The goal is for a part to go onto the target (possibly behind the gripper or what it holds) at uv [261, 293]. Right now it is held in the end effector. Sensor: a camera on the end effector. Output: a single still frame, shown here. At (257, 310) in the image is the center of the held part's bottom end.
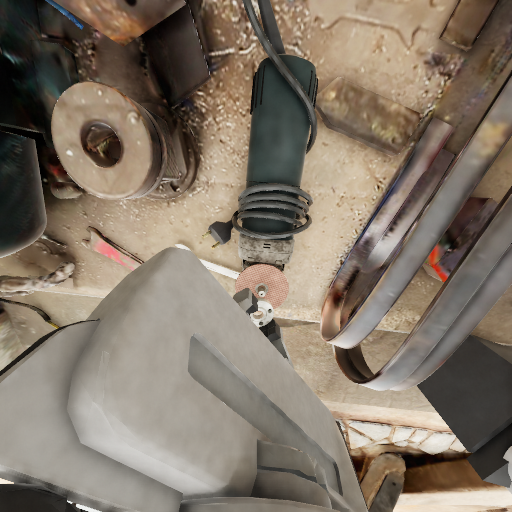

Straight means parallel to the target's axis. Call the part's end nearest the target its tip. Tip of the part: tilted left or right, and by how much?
Left by 8°
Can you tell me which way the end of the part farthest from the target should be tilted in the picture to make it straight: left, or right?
Left
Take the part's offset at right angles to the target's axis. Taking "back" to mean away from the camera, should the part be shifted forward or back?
back
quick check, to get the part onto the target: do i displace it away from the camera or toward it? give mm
away from the camera, 2.3 mm
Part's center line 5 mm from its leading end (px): (258, 314)
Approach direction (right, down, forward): [0.03, -0.33, 0.94]
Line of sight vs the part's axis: 38°
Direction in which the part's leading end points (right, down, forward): [-0.12, -0.36, 0.92]
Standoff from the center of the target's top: 35.5 mm
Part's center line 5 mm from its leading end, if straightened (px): (257, 314)
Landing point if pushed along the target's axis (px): (258, 292)
